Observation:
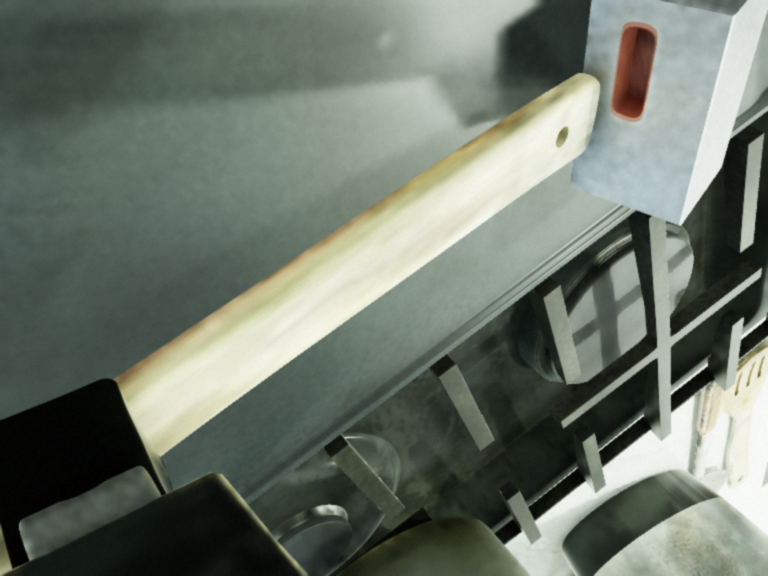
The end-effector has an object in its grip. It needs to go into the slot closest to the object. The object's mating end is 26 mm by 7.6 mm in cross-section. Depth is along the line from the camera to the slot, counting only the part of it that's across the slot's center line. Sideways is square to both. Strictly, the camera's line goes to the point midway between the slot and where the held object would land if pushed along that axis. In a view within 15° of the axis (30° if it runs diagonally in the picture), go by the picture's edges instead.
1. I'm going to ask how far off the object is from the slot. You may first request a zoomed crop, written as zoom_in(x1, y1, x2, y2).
zoom_in(318, 0, 768, 450)
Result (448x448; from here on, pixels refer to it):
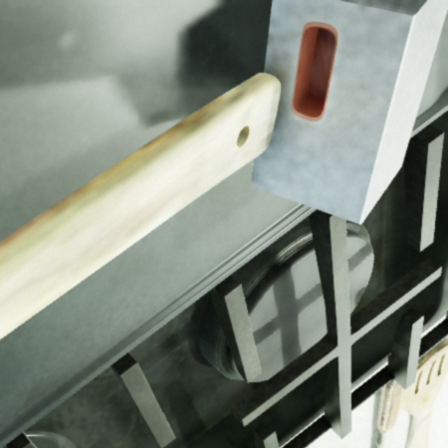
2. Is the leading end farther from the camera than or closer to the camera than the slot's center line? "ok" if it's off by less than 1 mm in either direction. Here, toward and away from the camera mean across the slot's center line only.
farther
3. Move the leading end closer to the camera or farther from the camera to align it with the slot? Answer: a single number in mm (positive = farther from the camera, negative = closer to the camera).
-17.7
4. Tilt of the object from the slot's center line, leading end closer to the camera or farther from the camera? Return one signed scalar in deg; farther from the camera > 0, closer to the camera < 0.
5
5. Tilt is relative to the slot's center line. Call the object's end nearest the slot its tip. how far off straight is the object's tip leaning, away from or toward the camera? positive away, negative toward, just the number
+5°
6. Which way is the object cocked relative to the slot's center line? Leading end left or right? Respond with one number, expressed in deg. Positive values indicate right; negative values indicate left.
6
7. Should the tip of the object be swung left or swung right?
It should be swung left.
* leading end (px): (267, 108)
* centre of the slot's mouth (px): (313, 73)
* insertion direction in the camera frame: [0.60, -0.61, 0.52]
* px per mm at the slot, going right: 3.6
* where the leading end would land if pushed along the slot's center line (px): (270, 105)
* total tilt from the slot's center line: 8°
